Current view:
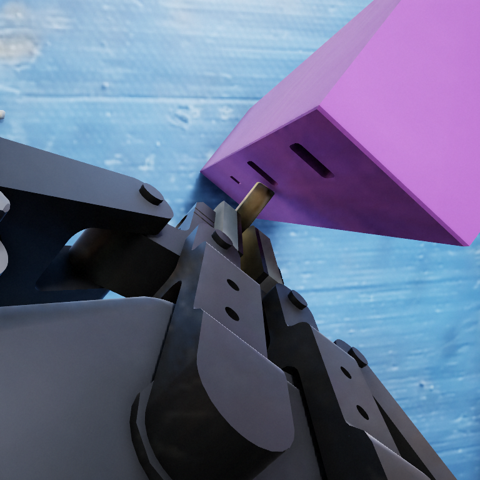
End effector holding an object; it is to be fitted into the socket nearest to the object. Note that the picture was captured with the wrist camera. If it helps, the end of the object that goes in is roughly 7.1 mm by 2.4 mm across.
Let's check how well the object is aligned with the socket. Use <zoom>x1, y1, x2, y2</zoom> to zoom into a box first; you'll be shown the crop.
<zoom>210, 150, 310, 250</zoom>
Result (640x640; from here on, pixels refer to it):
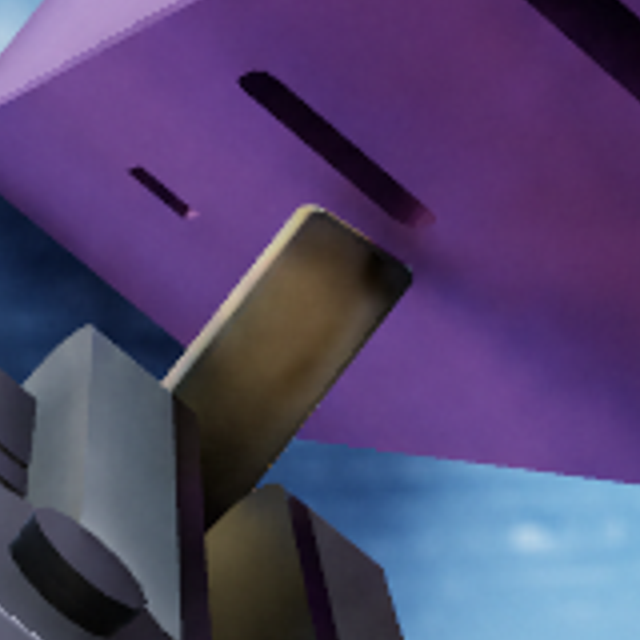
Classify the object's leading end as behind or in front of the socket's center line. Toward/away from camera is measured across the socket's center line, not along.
behind
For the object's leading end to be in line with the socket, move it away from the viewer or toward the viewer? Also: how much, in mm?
toward, 8.3 mm
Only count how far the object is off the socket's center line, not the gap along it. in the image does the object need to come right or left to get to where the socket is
left
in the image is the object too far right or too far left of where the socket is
too far right
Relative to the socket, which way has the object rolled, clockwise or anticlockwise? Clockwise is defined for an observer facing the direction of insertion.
clockwise
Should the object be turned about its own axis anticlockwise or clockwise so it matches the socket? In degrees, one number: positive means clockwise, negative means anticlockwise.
-8.2
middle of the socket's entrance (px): (336, 150)
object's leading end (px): (367, 231)
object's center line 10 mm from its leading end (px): (249, 383)
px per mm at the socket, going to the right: 20.6
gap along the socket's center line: 0.5 mm
